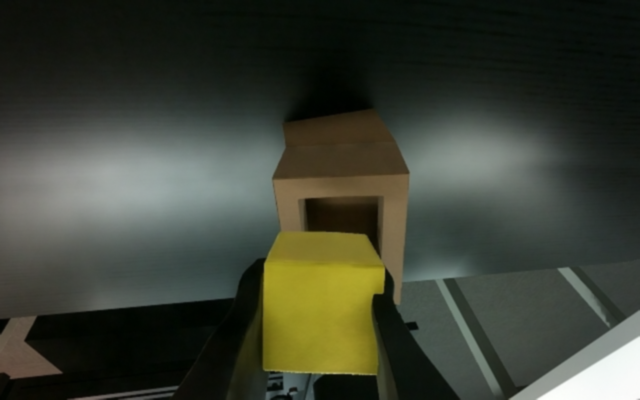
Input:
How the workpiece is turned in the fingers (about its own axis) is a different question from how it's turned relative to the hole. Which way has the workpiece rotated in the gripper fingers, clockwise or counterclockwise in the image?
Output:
Clockwise

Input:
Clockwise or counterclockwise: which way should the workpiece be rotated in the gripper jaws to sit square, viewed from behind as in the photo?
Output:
Counterclockwise

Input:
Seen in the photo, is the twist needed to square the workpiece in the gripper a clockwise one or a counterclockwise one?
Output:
It's a counterclockwise twist.

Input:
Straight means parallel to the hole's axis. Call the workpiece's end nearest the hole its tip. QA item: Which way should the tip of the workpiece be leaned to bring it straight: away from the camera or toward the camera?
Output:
The tip should be leaned 21° toward the camera.

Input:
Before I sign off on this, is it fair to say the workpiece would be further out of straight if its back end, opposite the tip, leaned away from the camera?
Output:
No

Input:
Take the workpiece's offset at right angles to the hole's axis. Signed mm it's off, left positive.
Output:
7.9 mm

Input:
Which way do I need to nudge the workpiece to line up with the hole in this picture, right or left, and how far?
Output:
Right, 7.9 mm

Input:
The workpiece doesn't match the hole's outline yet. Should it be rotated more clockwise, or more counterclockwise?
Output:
It should be rotated more counterclockwise.

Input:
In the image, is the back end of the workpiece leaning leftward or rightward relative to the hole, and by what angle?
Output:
Rightward, 2°
